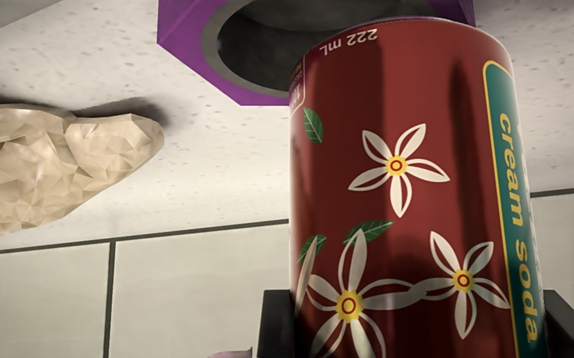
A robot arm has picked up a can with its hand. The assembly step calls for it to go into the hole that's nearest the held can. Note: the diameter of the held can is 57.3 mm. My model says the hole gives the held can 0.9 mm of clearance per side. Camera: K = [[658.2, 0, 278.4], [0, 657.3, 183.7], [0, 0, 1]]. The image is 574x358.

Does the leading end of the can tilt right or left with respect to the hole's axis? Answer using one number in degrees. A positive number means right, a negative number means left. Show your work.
Leading end at (396, 64)
50 mm back along its center line: (408, 247)
If it were straight, that would be at (411, 248)
The difference has a component of 3.7 px left
At about 4.22 px/mm, that's 3.7 / 4.22 = 0.9 mm
Its rear end leans asin(0.9 / 50) = 1° that way, so its leading end points right
Answer: 1

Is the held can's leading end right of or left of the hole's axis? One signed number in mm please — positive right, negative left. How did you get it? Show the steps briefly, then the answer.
Leading end at (396, 64), hole at (319, 47)
Gap along the axis ≈ 11.9 mm
Pushed straight in, it lands at (393, 25)
Its miss has a component of 74.5 px right
Scale that way ≈ 3.61 px/mm
Offset = 74.5 / 3.61 = 20.6 mm
Answer: 20.6

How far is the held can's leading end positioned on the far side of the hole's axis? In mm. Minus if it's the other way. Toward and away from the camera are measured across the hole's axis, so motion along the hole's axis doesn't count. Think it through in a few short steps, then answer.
Leading end at (396, 64), hole at (319, 47)
Gap along the axis ≈ 11.9 mm
Pushed straight in, it lands at (393, 25)
Its miss has a component of 14.6 px toward the camera
Scale that way ≈ 1.87 px/mm
Offset = 14.6 / 1.87 = 7.8 mm
Answer: -7.8

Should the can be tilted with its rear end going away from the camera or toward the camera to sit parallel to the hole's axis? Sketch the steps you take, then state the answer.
Leading end at (396, 64)
50 mm back along its center line: (408, 247)
If it were straight, that would be at (411, 248)
The difference has a component of 1.5 px toward the camera
At about 0.94 px/mm, that's 1.5 / 0.94 = 1.6 mm
Its rear end leans asin(1.6 / 50) = 2° that way, so its leading end points away from the camera
Answer: Away
